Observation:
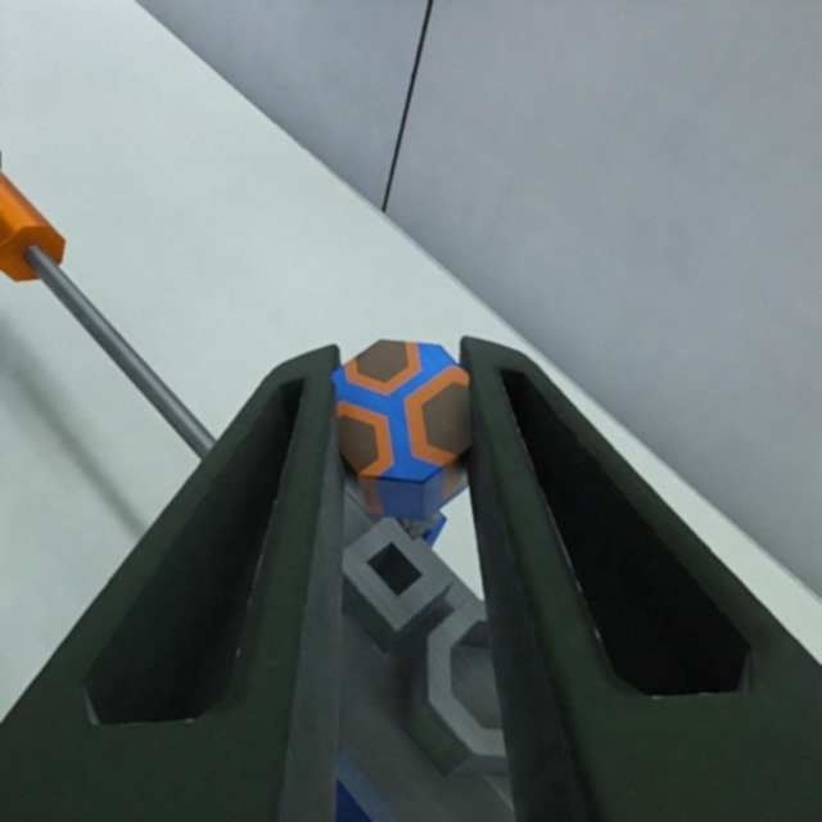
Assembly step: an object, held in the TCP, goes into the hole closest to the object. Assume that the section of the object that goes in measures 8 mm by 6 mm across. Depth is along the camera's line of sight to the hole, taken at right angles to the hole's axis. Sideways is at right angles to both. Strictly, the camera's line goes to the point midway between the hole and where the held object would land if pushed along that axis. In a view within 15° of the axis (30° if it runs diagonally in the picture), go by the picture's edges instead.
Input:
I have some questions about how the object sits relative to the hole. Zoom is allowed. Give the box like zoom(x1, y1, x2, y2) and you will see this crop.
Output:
zoom(250, 340, 590, 680)
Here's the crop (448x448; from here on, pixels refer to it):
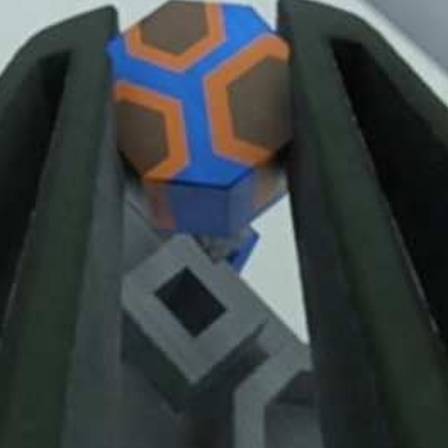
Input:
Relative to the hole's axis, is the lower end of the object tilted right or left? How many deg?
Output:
7° right
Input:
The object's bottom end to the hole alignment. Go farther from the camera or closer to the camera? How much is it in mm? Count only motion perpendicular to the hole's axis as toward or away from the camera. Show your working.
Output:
Lower end at [213, 225], hole at [190, 301]
Gap along the axis ≈ 22.1 mm
Pushed straight in, it lands at [178, 302]
Its miss has a component of 5.6 px closer to the camera
Scale that way ≈ 6.56 px/mm
Offset = 5.6 / 6.56 = 0.9 mm
=> 0.9 mm farther
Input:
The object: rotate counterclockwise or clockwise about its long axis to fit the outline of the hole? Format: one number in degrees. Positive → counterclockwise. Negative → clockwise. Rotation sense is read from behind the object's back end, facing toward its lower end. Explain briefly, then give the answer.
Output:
Across its lower end, its midline runs from [193, 241] to [233, 210]
Matched to the hole, that would run from [195, 242] to [231, 209]
So it's rolled about 5° clockwise
=> 5
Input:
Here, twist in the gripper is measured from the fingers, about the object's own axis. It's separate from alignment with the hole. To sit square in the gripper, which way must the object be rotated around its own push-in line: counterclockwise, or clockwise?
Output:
It must be rotated clockwise, by 35 degrees.
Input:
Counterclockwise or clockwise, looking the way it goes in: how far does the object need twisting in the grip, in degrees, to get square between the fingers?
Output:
clockwise, 35 degrees
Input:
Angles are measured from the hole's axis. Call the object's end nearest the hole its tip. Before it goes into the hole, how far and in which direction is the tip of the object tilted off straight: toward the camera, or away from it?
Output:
19° away from the camera
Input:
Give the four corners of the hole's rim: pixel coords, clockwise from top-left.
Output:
[151, 292], [186, 265], [228, 310], [194, 339]
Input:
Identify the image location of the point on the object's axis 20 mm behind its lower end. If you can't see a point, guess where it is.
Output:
[207, 174]
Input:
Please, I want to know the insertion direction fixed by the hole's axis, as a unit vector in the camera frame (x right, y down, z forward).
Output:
[-0.22, 0.59, 0.78]
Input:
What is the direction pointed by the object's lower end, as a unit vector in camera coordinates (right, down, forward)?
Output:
[0.03, 0.39, 0.92]
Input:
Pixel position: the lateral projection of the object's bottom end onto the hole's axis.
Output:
[227, 225]
